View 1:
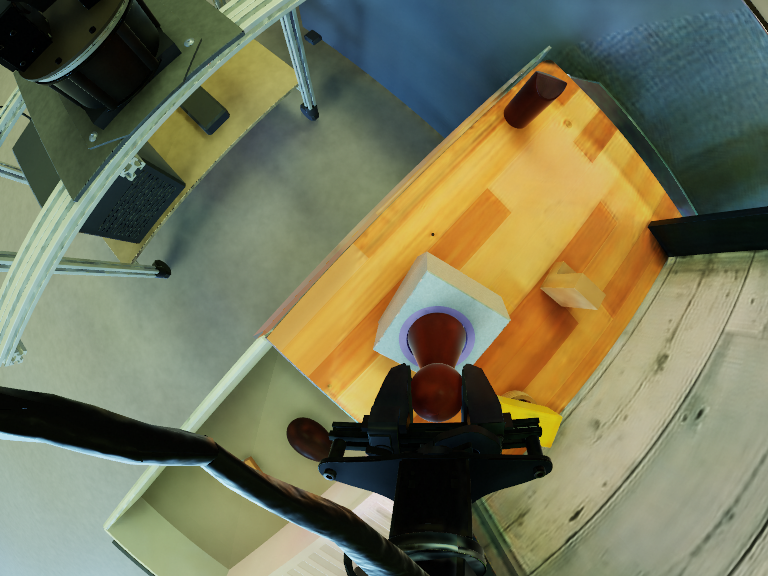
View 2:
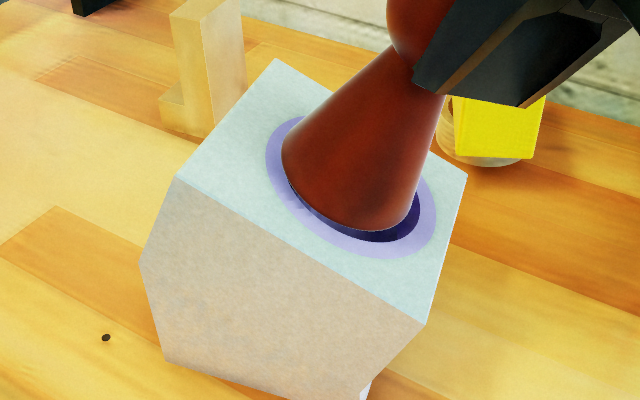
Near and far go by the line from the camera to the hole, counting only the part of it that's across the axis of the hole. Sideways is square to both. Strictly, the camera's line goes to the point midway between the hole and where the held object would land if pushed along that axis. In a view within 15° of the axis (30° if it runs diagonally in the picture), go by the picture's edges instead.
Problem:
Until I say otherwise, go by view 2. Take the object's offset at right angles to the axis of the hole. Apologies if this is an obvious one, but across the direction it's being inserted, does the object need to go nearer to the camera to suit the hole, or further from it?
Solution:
further
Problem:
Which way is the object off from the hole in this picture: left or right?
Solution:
left
